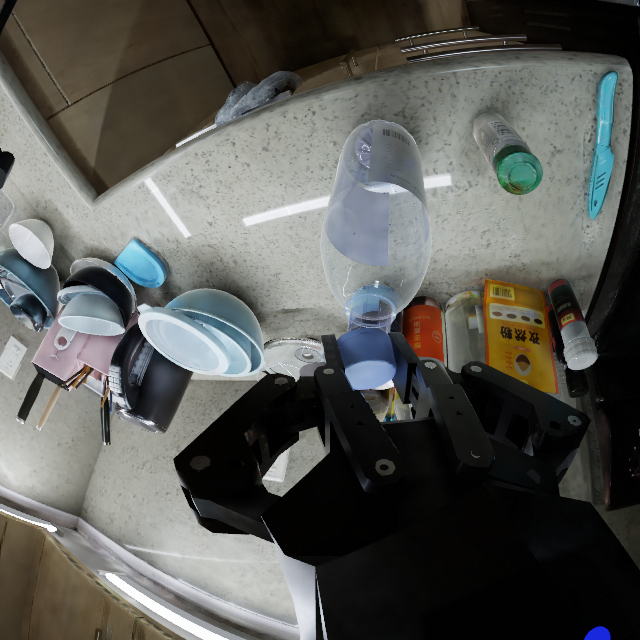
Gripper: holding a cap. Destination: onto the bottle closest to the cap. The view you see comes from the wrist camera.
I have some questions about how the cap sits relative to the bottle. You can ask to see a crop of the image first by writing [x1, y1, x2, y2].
[290, 290, 410, 410]
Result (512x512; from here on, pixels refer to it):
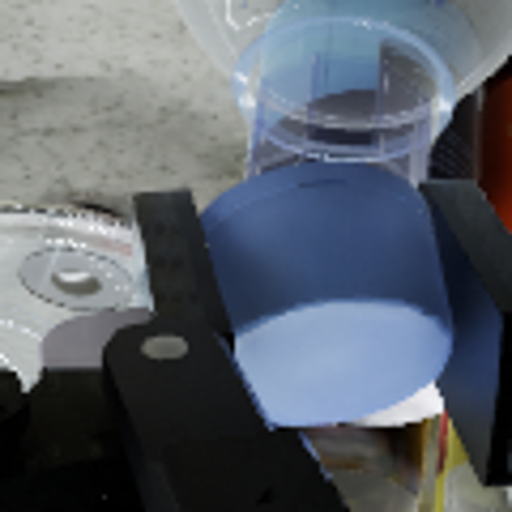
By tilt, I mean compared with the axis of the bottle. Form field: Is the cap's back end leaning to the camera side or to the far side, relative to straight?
The back end leans 3° to the camera side.
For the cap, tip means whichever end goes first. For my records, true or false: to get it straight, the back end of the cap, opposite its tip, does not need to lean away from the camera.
False
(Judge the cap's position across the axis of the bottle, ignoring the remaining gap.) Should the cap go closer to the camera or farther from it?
Farther
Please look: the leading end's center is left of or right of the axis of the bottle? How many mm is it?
2 mm left
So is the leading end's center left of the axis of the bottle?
yes
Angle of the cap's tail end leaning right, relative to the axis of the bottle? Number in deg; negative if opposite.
13
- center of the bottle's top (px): (333, 198)
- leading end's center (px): (309, 237)
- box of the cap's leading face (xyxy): [186, 159, 430, 304]
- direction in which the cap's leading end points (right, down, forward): [-0.05, -0.76, 0.65]
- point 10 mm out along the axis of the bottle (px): (326, 264)
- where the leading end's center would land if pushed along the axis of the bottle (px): (316, 172)
